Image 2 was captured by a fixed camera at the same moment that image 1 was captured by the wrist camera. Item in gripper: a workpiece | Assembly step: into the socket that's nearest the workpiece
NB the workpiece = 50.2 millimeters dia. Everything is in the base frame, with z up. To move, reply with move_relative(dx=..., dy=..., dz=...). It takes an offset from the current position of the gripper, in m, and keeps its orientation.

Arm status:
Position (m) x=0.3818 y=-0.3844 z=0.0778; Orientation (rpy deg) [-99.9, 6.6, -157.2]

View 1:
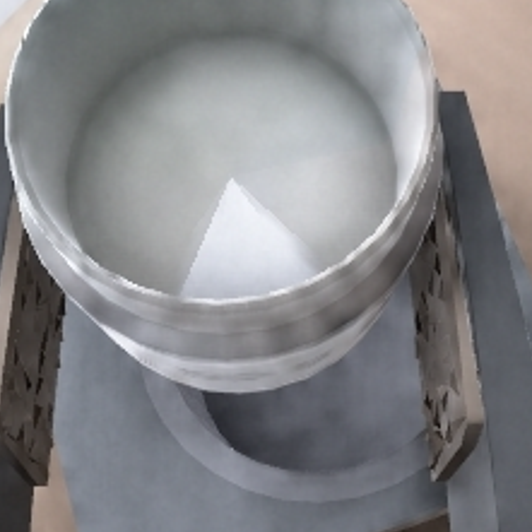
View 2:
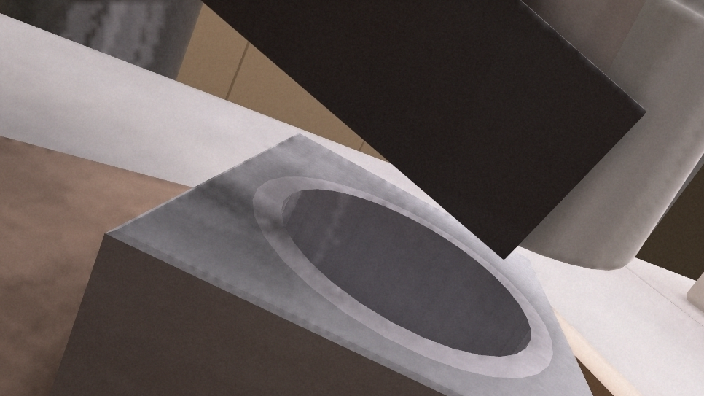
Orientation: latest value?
[-99.9, 6.6, -157.2]
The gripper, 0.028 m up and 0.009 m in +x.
move_relative(dx=0.0090, dy=0.0000, dz=0.0280)
